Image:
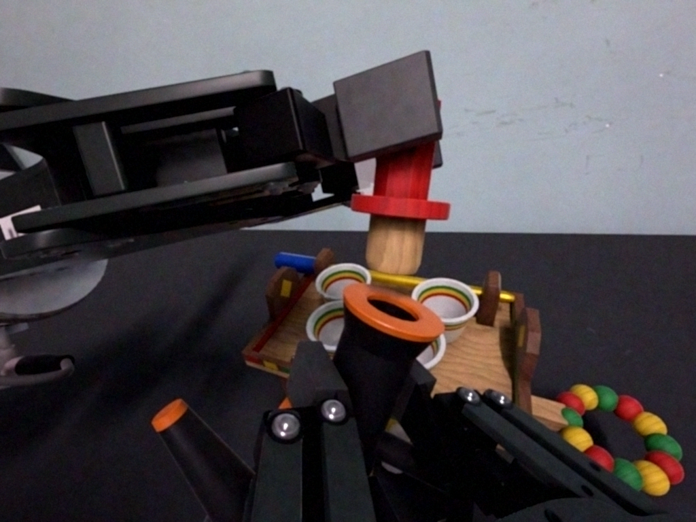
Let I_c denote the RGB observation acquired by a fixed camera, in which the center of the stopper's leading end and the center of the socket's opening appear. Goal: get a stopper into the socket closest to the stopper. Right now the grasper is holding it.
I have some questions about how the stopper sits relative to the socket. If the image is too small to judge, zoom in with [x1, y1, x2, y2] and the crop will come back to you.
[230, 100, 490, 360]
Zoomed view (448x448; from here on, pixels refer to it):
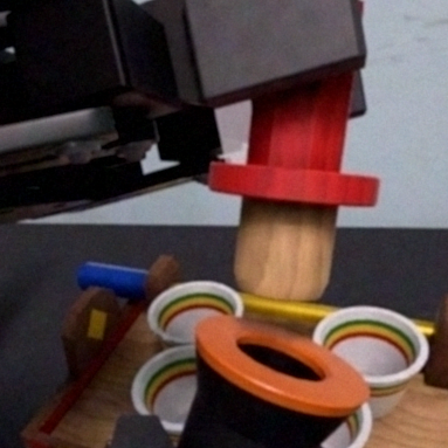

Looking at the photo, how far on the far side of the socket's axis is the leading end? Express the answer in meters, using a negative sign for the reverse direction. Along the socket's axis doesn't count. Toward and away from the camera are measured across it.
0.000

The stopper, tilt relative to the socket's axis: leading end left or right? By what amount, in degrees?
Right, 13°

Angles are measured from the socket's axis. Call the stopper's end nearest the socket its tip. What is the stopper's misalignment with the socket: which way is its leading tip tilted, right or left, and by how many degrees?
Right, 13 degrees

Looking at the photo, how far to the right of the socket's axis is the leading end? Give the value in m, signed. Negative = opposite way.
-0.004

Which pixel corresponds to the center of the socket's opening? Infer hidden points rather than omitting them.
[281, 354]

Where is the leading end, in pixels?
[278, 291]

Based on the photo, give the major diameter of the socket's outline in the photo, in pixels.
99 px

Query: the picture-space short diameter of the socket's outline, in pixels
32 px

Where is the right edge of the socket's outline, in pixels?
[328, 373]

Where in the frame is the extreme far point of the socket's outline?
[286, 340]

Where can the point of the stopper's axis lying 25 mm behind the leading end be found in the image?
[299, 118]

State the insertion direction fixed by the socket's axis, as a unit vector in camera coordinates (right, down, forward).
[-0.31, 0.92, 0.24]

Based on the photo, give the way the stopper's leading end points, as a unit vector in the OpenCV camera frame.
[-0.09, 0.97, 0.21]

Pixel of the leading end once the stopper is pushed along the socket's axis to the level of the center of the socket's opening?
[258, 344]

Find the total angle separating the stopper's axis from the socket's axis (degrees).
13°
